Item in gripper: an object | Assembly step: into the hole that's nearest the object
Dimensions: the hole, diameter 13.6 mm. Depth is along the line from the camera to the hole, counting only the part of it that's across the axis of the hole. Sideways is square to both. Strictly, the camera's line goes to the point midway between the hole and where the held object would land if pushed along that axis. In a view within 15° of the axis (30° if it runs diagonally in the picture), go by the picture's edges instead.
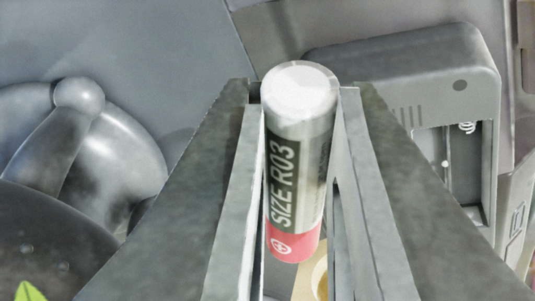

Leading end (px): (292, 242)
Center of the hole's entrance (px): (344, 280)
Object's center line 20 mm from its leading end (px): (295, 188)
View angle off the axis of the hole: 22°
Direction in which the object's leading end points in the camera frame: [0.02, 0.59, 0.81]
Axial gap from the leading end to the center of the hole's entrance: 8.7 mm
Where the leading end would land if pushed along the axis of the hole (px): (302, 259)

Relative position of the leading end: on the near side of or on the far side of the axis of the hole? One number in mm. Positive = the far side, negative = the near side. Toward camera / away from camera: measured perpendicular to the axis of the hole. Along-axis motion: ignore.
8.2
